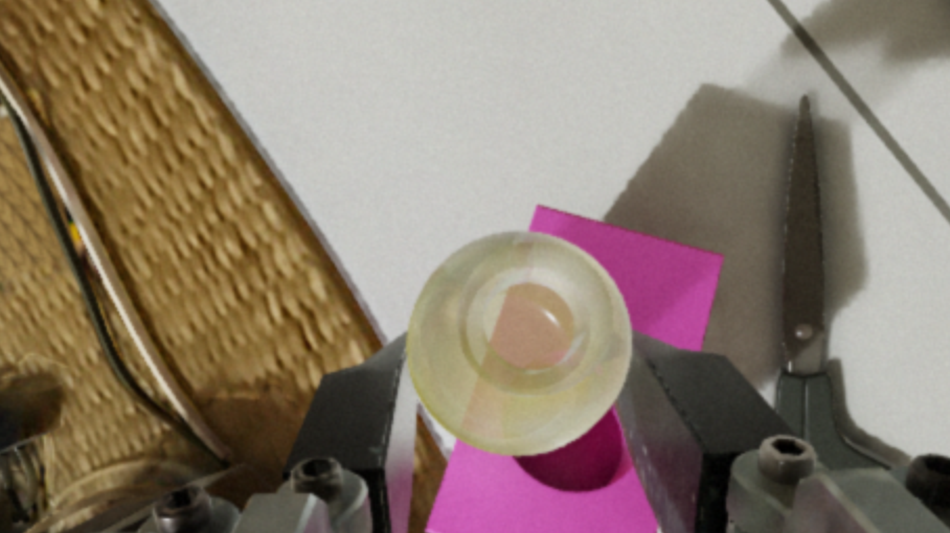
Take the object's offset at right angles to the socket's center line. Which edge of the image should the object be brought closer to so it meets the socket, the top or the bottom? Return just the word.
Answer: bottom
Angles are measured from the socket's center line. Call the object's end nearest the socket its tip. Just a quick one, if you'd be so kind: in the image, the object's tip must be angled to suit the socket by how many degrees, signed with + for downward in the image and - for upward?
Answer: +13°
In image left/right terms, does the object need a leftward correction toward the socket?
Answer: No
